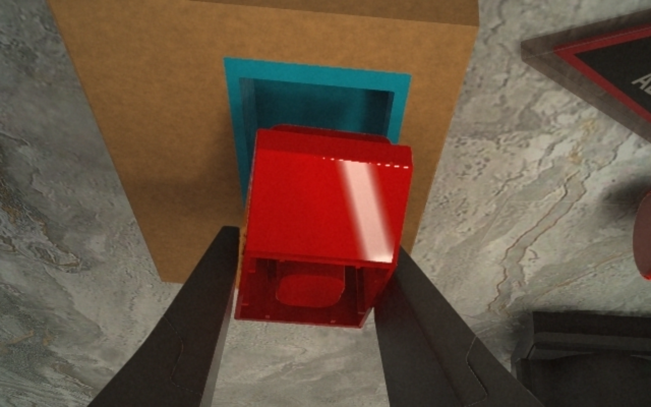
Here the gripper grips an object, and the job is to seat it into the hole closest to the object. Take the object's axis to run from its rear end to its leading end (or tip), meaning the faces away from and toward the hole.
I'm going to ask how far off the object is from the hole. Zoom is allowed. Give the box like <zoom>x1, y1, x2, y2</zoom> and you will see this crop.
<zoom>190, 57, 540, 407</zoom>
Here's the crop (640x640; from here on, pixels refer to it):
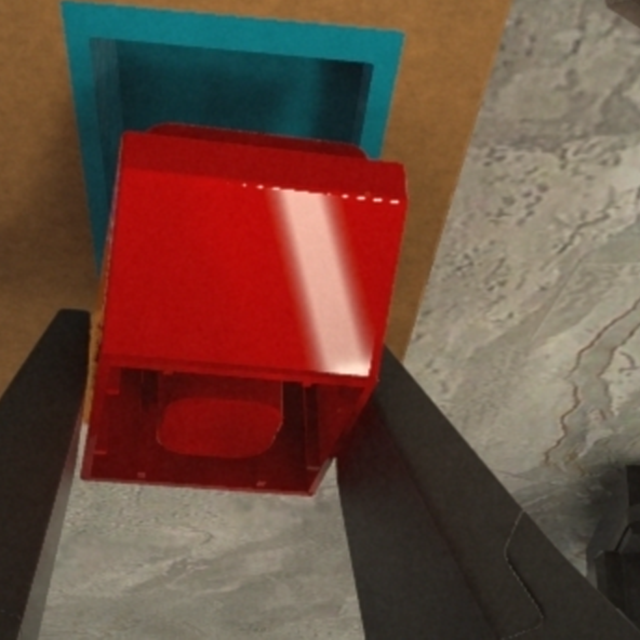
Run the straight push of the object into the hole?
Not yet. Swing the object's rear end 5.7° left and 2.5° to the far side, pivoting on its leading end. Twist it 8.6° counterclockwise, as seen from its rear end. Then guide it straight in.
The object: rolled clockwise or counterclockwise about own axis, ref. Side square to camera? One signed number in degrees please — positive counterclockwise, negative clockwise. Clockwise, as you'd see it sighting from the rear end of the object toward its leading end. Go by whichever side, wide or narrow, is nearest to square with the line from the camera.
-9.3
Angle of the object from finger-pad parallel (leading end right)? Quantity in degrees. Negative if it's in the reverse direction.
0.4
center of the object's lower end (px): (219, 273)
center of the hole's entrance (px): (226, 213)
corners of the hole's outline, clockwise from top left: (88, 36), (374, 63), (325, 340), (120, 320)
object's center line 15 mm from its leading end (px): (219, 371)
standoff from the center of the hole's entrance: 9.7 mm
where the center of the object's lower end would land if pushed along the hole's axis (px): (227, 214)
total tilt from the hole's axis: 6.2°
